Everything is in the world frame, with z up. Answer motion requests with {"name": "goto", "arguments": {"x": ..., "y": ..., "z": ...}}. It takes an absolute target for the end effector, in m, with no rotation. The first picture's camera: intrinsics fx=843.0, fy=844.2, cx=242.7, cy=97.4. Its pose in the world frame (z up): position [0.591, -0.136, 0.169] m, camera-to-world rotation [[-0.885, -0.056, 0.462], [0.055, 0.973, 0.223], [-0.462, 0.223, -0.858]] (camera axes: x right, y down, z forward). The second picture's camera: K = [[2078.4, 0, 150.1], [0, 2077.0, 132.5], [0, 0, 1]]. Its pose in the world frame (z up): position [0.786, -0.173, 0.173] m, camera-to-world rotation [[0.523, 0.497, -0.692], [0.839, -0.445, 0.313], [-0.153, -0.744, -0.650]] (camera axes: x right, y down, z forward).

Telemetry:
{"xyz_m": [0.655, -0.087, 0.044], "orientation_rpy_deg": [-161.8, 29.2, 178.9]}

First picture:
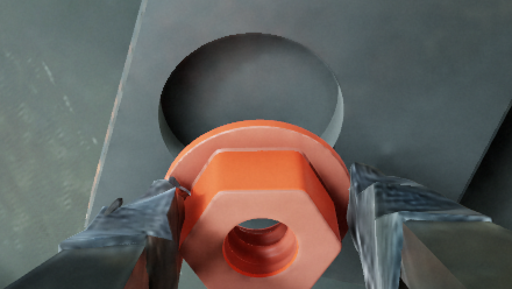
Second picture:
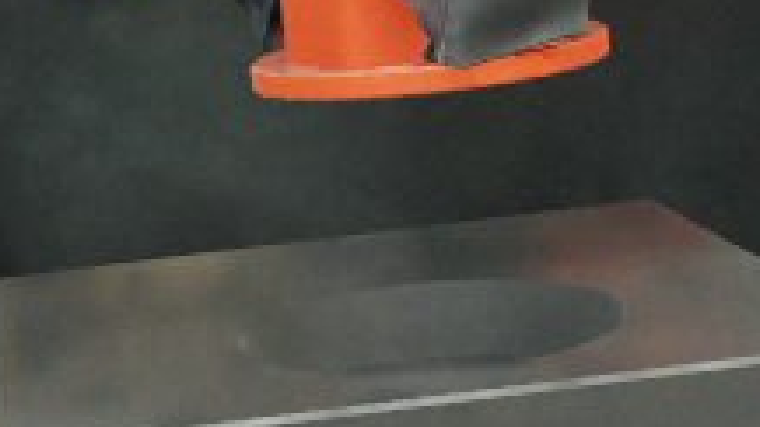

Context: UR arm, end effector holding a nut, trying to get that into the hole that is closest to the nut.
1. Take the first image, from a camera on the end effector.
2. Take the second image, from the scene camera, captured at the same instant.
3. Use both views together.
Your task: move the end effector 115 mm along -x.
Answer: {"name": "goto", "arguments": {"x": 0.540, "y": -0.087, "z": 0.044}}
